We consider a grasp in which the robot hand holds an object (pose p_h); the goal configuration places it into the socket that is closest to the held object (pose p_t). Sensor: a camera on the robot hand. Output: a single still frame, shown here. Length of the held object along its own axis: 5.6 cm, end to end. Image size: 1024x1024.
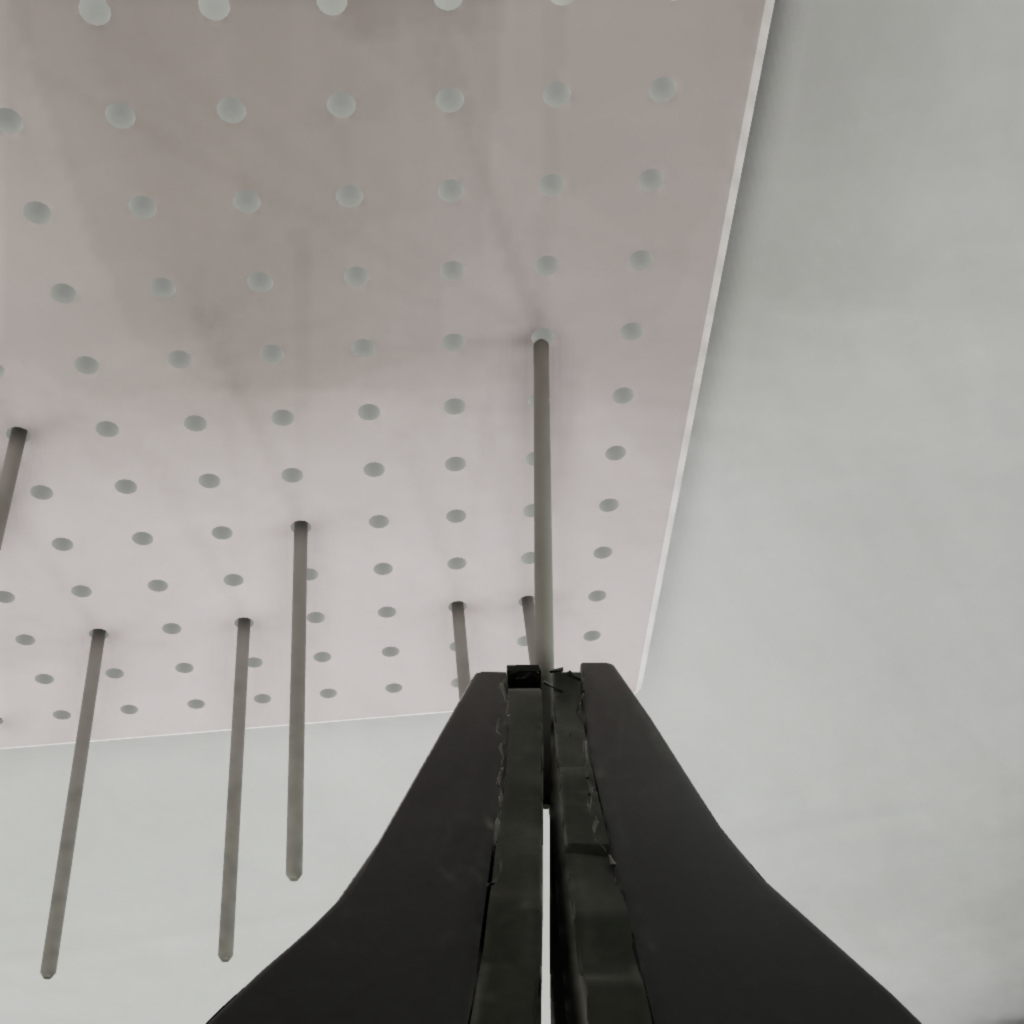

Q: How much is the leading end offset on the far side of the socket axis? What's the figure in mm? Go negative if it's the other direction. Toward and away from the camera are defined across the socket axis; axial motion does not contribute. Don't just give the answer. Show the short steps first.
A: Leading end at x=541, y=341, socket at x=542, y=336
Gap along the axis ≈ 0.8 mm
Pushed straight in, it lands at x=540, y=336
Its miss has a component of 0.5 px towards the camera
Scale that way ≈ 6.83 px/mm
Offset = 0.5 / 6.83 = 0.1 mm
Answer: -0.1
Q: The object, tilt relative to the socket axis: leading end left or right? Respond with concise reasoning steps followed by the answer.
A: Leading end at x=541, y=341
50 mm back along its center line: x=545, y=745
If it were straight, that would be at x=609, y=739
The difference has a component of 64.6 px left
At about 11.99 px/mm, that's 64.6 / 11.99 = 5.4 mm
Its back end leans asin(5.4 / 50) = 6° that way, so its leading end points right
Answer: right
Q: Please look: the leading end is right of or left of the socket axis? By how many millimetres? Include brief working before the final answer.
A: Leading end at x=541, y=341, socket at x=542, y=336
Gap along the axis ≈ 0.8 mm
Pushed straight in, it lands at x=540, y=336
Its miss has a component of 2.4 px left
Scale that way ≈ 9.06 px/mm
Offset = 2.4 / 9.06 = 0.3 mm
Answer: 0.3 mm left
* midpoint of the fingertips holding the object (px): x=545, y=728
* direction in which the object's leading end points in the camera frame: [0.01, -0.77, 0.64]
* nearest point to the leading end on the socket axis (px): x=543, y=341
